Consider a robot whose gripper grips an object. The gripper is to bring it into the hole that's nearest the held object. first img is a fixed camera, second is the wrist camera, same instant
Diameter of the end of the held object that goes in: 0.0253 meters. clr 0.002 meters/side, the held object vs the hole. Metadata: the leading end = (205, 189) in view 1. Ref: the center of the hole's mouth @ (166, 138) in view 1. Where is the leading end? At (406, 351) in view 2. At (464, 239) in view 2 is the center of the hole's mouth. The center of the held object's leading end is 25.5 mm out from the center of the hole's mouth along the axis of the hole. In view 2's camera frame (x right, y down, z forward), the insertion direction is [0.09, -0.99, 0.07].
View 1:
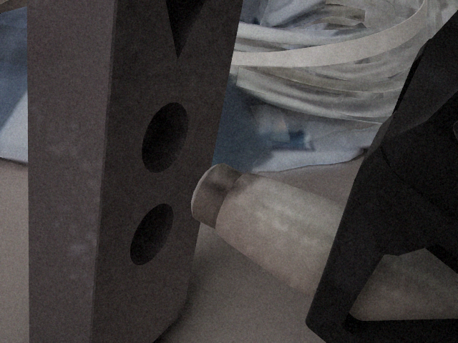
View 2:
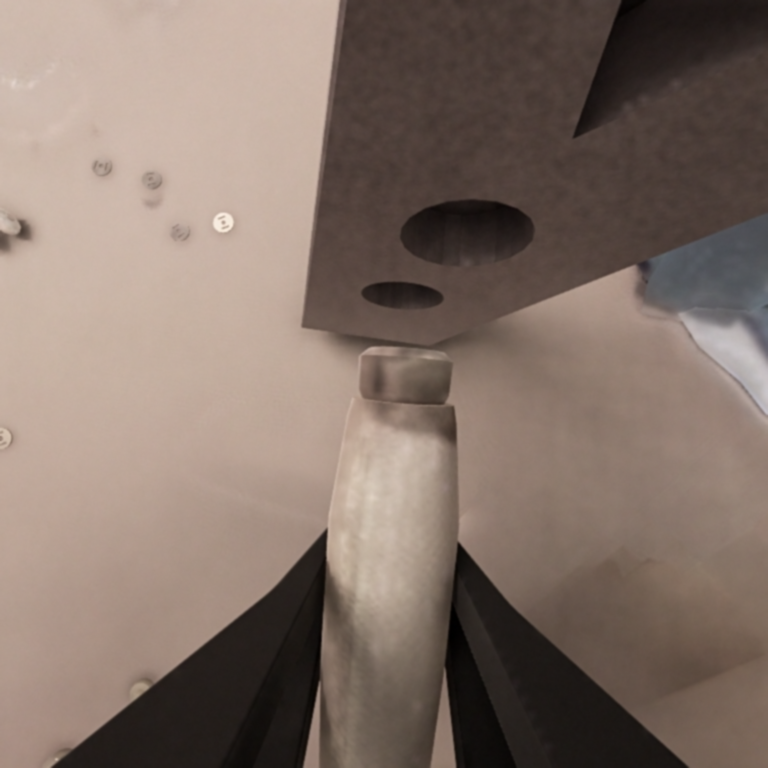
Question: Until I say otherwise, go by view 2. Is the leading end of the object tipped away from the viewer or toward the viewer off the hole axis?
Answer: toward
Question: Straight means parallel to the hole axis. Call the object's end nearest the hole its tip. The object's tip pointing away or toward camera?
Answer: toward
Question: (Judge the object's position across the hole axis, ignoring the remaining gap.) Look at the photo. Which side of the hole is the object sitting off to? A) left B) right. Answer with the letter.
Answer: A
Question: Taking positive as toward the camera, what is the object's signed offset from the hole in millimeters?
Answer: -5.3 mm
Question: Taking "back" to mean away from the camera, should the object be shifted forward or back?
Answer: forward
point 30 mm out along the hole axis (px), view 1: (232, 164)
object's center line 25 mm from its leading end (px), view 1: (266, 220)
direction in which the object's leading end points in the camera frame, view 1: [-0.85, -0.41, 0.32]
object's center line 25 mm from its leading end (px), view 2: (398, 454)
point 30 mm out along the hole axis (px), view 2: (454, 370)
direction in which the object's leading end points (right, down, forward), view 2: [0.08, -1.00, -0.02]
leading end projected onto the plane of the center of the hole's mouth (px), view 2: (415, 249)
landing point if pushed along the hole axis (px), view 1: (150, 164)
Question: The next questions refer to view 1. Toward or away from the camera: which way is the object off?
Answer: Toward the camera
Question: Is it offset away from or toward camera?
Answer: Toward
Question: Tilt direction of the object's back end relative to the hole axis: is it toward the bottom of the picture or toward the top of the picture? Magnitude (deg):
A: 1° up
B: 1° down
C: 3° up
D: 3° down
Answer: D
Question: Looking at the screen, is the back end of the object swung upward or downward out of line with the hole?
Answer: downward
